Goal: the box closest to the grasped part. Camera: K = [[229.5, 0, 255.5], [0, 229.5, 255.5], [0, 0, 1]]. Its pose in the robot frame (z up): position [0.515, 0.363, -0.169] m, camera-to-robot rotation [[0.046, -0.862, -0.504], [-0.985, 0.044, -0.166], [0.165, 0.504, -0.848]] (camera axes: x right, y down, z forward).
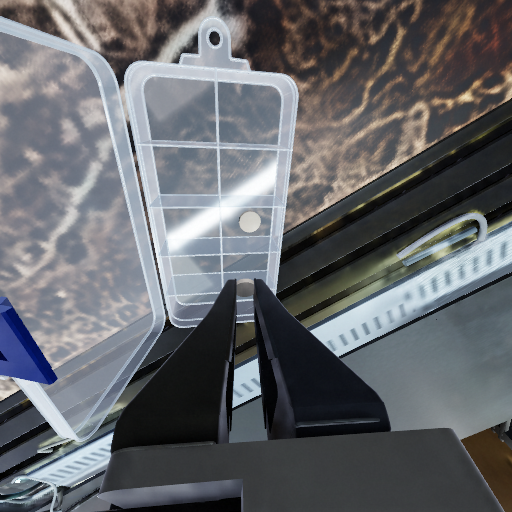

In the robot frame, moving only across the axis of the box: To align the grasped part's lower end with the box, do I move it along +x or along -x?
+x

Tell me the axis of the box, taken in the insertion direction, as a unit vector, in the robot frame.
[0.00, 0.00, -1.00]

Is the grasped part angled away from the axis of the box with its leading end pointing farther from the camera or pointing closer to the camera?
closer

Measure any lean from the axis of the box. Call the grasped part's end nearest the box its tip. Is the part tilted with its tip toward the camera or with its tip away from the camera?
It's tilted 11° with its tip toward the camera.

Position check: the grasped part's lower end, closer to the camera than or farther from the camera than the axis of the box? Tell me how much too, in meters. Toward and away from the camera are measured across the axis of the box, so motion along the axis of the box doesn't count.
farther, 0.0020 m

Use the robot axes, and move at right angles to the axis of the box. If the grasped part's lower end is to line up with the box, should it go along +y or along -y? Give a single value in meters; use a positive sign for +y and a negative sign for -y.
-0.0040

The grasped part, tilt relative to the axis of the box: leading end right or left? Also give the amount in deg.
right, 7°

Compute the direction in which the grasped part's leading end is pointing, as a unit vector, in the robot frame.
[0.21, -0.08, -0.98]

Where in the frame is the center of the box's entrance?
[250, 272]

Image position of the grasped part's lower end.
[244, 284]

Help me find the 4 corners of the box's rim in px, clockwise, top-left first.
[222, 255], [279, 252], [275, 288], [223, 291]

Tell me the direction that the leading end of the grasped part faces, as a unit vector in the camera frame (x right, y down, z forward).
[-0.08, -0.67, 0.73]

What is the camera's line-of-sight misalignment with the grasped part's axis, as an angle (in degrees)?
50°

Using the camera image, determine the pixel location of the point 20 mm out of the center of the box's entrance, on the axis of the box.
[256, 296]

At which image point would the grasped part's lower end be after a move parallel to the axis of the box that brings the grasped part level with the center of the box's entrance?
[243, 277]

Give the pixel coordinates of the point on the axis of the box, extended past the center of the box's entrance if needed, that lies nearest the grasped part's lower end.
[252, 279]

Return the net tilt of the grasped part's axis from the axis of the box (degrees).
13°
